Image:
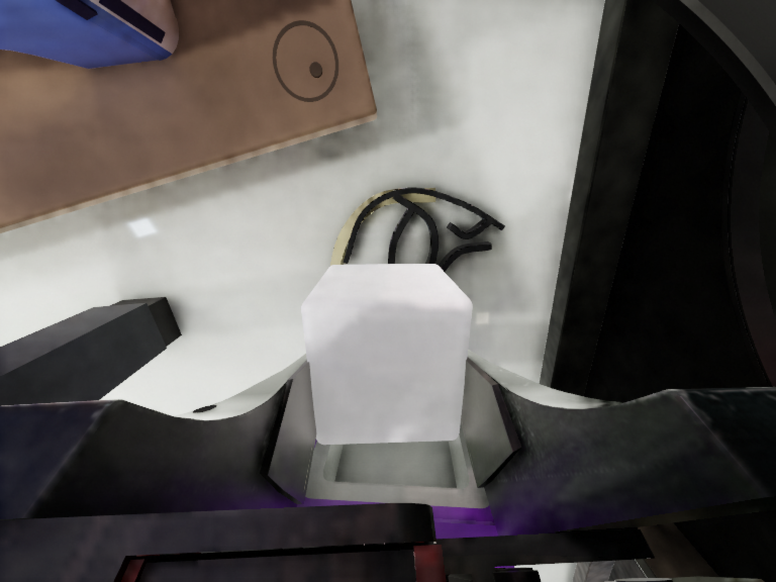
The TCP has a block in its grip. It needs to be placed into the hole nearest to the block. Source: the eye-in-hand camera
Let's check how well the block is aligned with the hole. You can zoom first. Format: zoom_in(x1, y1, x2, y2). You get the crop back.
zoom_in(200, 190, 580, 570)
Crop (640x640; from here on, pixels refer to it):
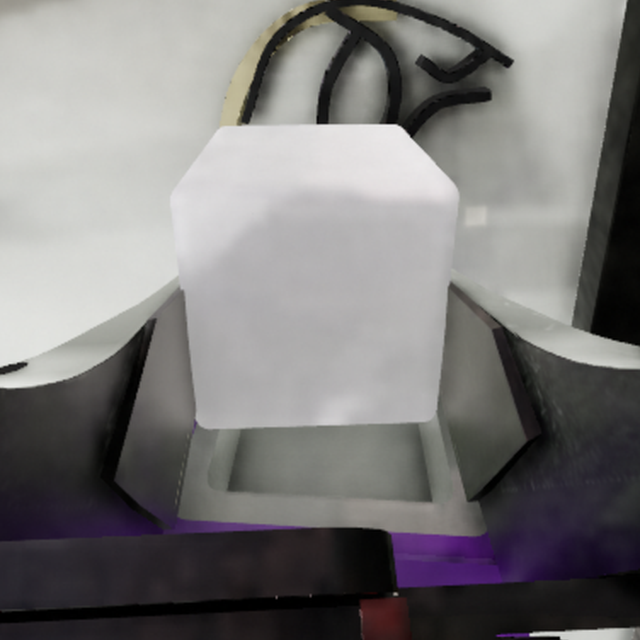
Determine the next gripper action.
Swing the block's rear end 3.1 degrees closer to the camera, pivoting on its leading end. Roll it 5.0 degrees clockwise, as seen from its rear end. Move the block 6 mm right and 6 mm closer to the camera. Then push it straight in.
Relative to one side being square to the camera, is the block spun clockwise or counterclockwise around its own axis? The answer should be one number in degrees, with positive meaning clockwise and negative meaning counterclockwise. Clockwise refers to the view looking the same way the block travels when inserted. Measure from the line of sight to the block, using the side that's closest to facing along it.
-1.5
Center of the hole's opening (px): (331, 393)
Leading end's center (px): (313, 349)
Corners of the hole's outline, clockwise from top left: (249, 322), (417, 328), (457, 504), (202, 490)
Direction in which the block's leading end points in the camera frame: [0.00, 0.95, 0.32]
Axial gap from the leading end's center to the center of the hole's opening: 15 mm
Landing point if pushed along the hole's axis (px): (313, 380)
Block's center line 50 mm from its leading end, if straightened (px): (314, 223)
